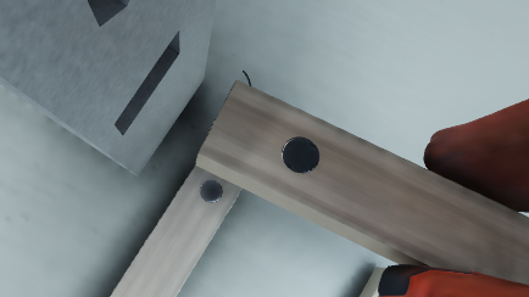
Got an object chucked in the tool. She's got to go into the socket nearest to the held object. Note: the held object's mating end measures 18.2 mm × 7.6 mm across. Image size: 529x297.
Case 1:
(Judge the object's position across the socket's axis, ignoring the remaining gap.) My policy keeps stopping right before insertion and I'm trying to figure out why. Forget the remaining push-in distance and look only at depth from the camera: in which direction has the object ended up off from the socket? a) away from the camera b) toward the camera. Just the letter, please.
a
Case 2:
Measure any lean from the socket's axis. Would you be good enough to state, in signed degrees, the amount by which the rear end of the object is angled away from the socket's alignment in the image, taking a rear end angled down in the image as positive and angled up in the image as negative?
-8°
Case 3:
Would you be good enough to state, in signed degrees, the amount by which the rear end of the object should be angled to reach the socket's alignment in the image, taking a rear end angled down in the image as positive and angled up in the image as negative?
+8°
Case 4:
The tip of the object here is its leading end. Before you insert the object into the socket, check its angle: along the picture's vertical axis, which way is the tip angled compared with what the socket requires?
Down
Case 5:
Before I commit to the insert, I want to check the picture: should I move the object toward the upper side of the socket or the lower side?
Move it toward the lower side in the picture.
